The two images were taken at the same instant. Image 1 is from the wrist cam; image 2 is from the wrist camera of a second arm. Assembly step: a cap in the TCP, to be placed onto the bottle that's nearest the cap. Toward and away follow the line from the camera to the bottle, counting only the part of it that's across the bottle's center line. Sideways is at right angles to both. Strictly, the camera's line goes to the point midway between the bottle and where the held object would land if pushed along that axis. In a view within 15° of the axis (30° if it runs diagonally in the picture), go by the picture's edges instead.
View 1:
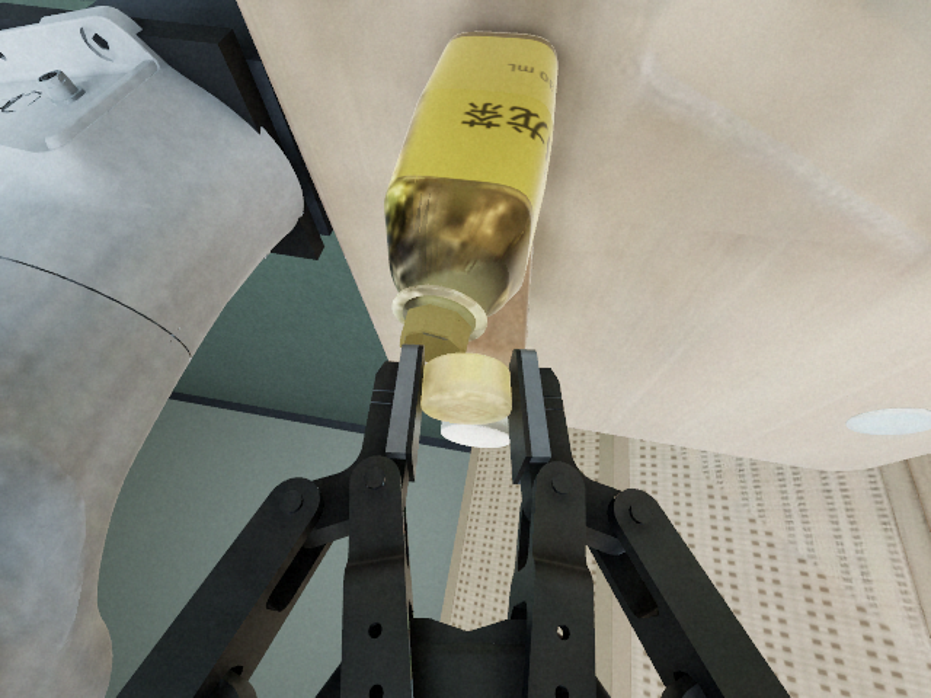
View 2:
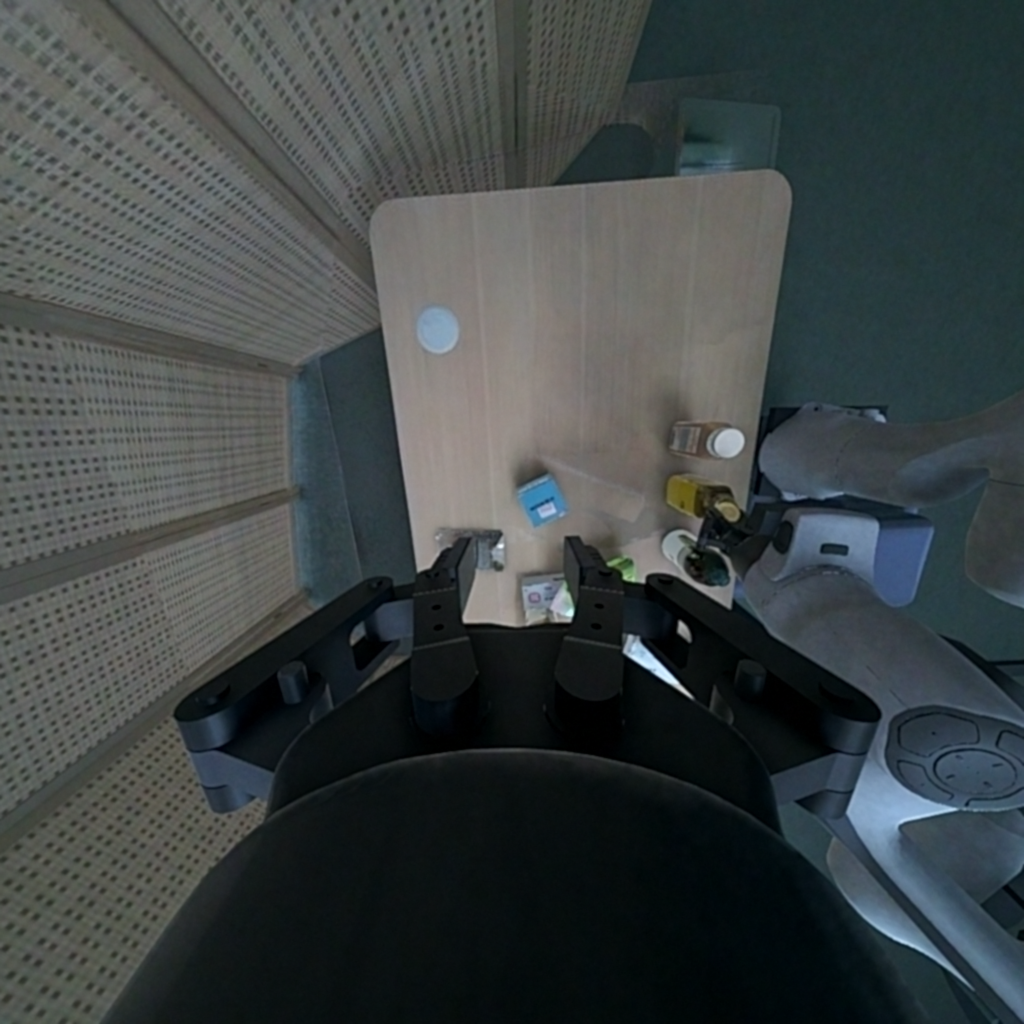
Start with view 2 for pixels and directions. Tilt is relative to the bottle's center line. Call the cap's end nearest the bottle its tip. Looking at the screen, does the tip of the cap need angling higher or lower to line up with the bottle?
Lower
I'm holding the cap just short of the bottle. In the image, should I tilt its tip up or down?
Down
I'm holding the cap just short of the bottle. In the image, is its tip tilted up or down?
Up
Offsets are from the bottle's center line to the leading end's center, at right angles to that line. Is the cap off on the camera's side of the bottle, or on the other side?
the camera's side
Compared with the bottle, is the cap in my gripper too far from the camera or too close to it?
It's too close to the camera.
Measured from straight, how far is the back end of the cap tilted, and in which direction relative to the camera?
8°, toward the camera
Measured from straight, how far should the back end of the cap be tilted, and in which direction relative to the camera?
8°, away from the camera
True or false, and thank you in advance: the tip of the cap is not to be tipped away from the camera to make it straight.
True
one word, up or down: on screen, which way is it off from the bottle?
down
